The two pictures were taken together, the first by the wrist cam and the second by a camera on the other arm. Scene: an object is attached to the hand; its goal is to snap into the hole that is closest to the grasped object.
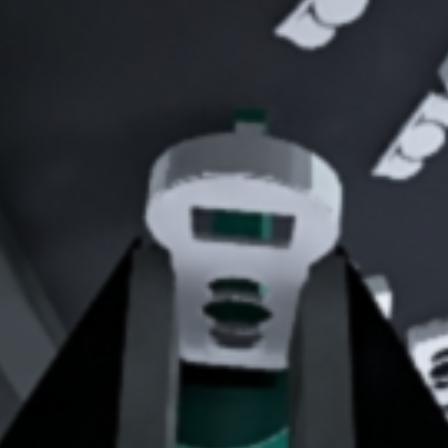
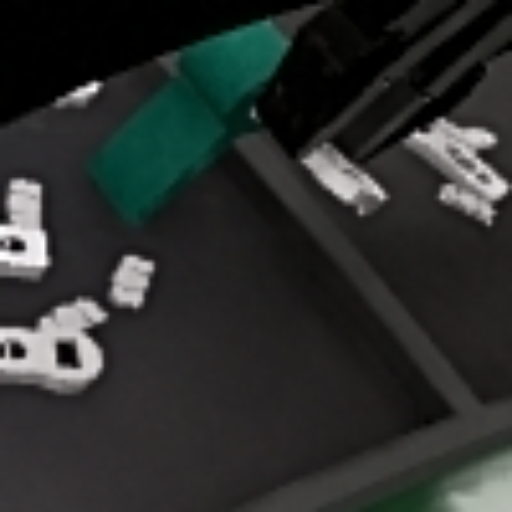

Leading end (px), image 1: (236, 344)
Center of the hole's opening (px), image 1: (221, 365)
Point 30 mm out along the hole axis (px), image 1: (206, 257)
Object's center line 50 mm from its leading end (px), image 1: (245, 184)
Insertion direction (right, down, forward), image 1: [0.05, 0.54, 0.84]
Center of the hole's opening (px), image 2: (269, 103)
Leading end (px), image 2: (267, 112)
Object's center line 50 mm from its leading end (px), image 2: (355, 192)
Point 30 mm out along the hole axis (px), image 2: (315, 161)
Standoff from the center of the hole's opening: 4.0 mm
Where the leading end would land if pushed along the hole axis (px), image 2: (261, 105)
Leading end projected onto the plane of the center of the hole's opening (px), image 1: (237, 357)

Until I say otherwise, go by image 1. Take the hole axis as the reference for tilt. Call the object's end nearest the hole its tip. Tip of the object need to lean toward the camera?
Yes

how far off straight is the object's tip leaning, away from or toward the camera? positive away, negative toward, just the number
+10.2°

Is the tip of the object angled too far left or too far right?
Too far left

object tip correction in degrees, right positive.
3.8

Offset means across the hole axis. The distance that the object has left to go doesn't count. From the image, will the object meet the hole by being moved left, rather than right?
Yes

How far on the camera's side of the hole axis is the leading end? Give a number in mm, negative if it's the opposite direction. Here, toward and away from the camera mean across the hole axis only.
-1.2

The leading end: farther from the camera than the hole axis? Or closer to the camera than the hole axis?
Farther

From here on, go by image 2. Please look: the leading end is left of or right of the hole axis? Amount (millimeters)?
Left, 2.5 mm

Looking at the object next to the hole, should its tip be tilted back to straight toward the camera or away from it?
Its tip should be tilted back toward the camera.

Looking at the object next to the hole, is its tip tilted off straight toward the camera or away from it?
Its tip is tilted off away from the camera.

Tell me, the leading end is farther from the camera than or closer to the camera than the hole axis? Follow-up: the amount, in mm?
Closer, 1.9 mm

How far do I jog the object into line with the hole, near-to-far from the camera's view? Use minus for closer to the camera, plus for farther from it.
+1.9 mm
